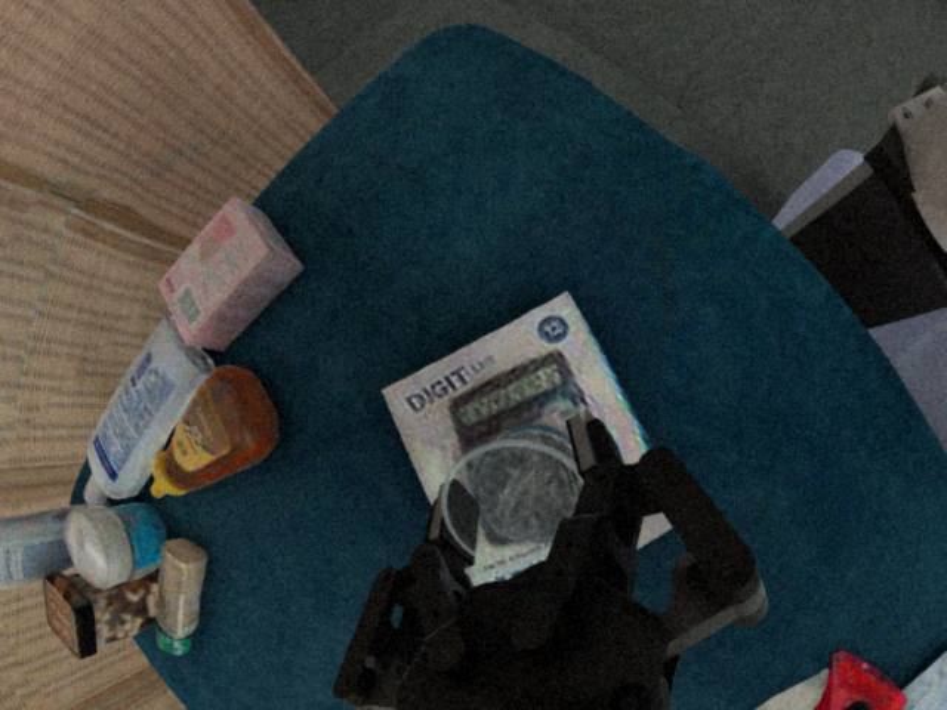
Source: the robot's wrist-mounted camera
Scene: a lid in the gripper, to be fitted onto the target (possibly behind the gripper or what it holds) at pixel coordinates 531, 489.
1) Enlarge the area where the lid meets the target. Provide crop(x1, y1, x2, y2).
crop(390, 360, 660, 630)
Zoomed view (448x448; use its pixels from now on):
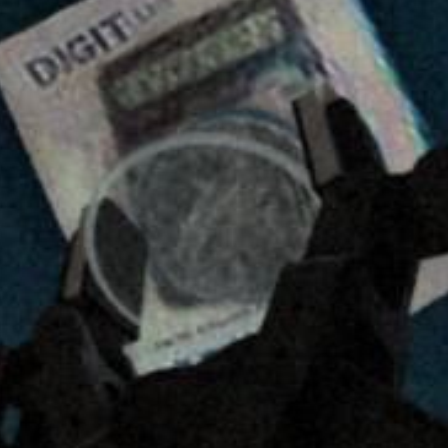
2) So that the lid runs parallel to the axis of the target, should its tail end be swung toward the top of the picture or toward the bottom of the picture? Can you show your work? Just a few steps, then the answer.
Leading end at (213,237)
10 mm back along its center line: (208,258)
If it were straight, that would be at (210,246)
The difference has a component of 12.6 px toward the bottom of the picture
At about 4.25 px/mm, that's 12.6 / 4.25 = 3.0 mm
Its tail end leans asin(3.0 / 10) = 17° that way, so its leading end points toward the top of the picture
=> up
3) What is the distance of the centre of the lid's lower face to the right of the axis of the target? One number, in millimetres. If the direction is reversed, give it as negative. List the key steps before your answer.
Leading end at (213,237), target at (234,215)
Gap along the axis ≈ 31.7 mm
Pushed straight on, it lands at (220,211)
Its miss has a component of 14.0 px to the left
Scale that way ≈ 3.6 px/mm
Offset = 14.0 / 3.6 = 3.9 mm
=> -3.9
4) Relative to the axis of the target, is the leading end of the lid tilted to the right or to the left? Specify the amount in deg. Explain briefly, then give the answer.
Leading end at (213,237)
10 mm back along its center line: (208,258)
If it were straight, that would be at (210,246)
The difference has a component of 2.7 px to the left
At about 4.48 px/mm, that's 2.7 / 4.48 = 0.6 mm
Its tail end leans asin(0.6 / 10) = 3° that way, so its leading end points to the right
=> right, 3°
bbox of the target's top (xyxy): [131, 113, 338, 312]
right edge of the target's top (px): (338,214)
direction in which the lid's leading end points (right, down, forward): [0.21, -0.20, 0.96]
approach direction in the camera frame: [0.16, 0.11, 0.98]
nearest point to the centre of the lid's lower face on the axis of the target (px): (229,241)
